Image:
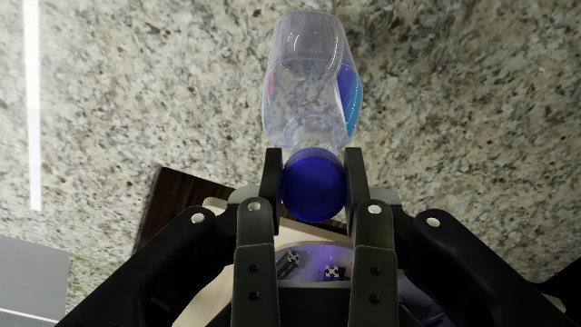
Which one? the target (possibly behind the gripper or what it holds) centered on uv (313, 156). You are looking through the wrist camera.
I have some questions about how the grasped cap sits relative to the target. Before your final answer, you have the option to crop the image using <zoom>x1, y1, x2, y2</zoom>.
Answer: <zoom>250, 100, 380, 230</zoom>
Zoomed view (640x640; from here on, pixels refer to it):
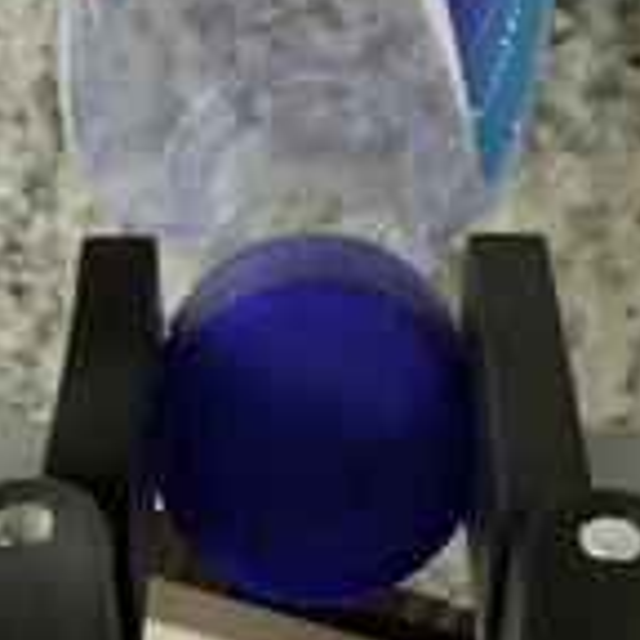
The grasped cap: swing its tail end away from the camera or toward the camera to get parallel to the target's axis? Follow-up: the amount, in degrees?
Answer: Away, 23°
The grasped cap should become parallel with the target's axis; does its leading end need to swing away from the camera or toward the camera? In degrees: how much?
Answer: Toward, 23°
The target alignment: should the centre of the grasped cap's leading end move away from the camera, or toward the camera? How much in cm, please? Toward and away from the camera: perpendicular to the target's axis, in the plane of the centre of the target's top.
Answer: Toward, 0.01 cm
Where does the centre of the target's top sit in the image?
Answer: (313, 279)
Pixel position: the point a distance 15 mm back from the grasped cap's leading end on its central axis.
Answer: (315, 431)
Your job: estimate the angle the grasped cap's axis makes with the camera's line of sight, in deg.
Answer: 16°
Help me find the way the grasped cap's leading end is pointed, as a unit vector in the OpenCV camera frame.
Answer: [0.05, -0.24, 0.97]
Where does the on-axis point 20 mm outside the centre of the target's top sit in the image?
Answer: (317, 399)
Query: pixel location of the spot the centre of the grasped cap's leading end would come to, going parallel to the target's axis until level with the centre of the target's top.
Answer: (309, 280)
